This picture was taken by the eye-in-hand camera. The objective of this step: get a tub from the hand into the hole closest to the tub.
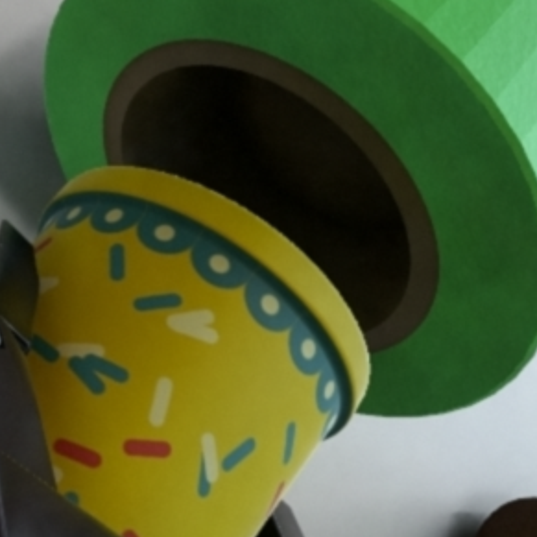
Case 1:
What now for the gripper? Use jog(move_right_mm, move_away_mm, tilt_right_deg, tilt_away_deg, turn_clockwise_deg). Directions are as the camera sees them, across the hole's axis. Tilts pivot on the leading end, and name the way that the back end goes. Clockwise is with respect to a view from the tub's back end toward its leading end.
jog(-3.3, 2.2, -6, -1, 0)
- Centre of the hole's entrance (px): [250, 212]
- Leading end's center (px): [199, 301]
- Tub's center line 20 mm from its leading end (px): [116, 417]
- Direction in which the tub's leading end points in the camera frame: [0.57, -0.68, 0.46]
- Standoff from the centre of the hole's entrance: 18 mm
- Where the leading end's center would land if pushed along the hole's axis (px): [274, 220]
